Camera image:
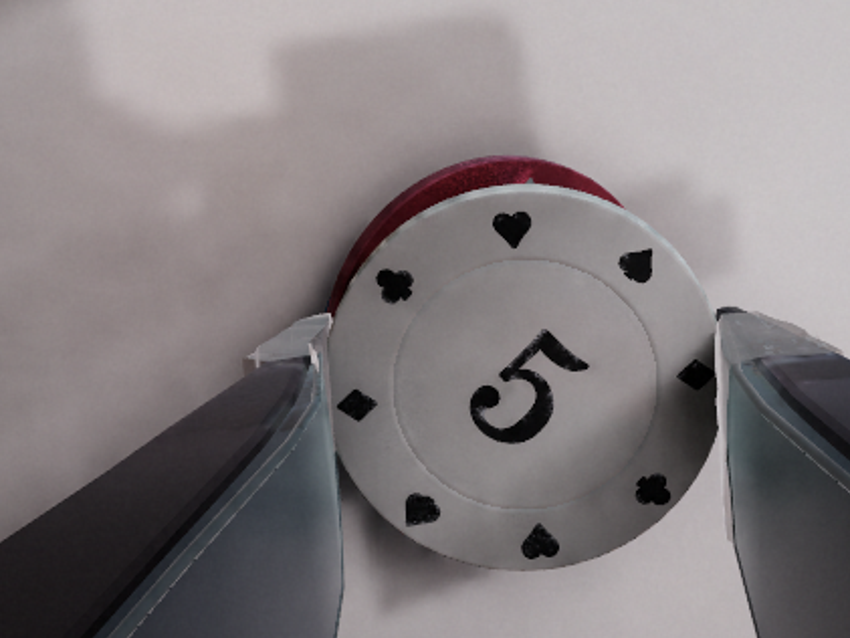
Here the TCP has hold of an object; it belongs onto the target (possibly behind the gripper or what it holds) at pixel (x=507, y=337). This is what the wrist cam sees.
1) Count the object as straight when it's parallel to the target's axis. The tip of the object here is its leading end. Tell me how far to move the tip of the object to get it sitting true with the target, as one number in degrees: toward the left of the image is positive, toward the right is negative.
24°
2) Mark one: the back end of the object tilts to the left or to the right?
left
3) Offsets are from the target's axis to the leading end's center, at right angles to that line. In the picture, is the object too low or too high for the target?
It's too low in the picture.
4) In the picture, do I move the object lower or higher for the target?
Move it higher in the picture.
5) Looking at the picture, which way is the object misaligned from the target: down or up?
Down
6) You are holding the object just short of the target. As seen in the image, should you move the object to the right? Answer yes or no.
Yes
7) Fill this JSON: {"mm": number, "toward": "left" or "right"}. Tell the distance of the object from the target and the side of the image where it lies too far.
{"mm": 2.4, "toward": "left"}
